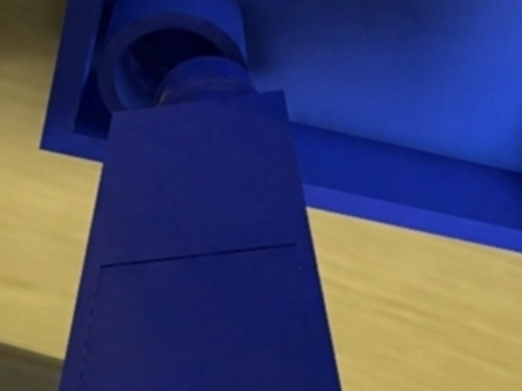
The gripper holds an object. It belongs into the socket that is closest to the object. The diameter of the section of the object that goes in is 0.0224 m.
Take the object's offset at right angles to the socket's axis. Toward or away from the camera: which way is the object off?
Away from the camera
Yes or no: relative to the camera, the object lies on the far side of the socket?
Yes
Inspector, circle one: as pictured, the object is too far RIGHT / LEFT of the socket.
Right
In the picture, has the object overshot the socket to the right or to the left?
It has overshot to the right.
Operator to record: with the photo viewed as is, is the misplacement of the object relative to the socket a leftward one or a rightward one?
Rightward
